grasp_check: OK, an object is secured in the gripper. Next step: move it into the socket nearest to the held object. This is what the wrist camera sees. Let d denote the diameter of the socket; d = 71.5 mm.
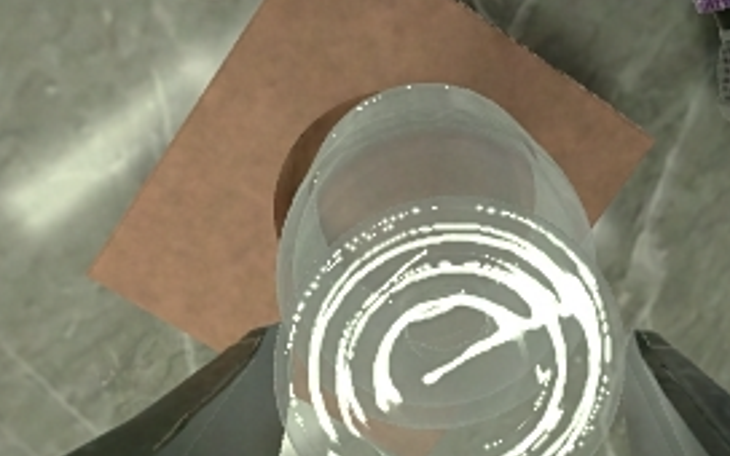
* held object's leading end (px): [427, 199]
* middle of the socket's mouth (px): [399, 212]
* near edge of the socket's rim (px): [406, 90]
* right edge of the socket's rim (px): [521, 218]
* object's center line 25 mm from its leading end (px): [431, 221]
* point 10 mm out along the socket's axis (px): [397, 222]
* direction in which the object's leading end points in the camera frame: [-0.11, -0.14, 0.98]
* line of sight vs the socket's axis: 16.6°
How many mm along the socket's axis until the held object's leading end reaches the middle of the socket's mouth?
Unclear at this size: probably 0 to 7 mm. A closer look would settle it.
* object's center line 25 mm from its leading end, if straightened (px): [427, 225]
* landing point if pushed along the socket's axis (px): [427, 197]
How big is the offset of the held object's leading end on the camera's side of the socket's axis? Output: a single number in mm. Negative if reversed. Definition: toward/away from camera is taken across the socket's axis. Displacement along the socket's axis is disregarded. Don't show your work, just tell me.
+4.8
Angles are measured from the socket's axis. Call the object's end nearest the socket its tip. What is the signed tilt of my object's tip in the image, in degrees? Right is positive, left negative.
-2.0°
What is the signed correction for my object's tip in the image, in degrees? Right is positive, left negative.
2.0°
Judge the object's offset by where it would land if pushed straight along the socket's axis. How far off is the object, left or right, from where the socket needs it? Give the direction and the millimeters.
8.1 mm right
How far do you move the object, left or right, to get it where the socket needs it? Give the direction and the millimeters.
8.1 mm left
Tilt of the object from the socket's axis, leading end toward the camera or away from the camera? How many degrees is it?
2.2° away
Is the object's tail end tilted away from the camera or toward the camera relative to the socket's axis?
toward
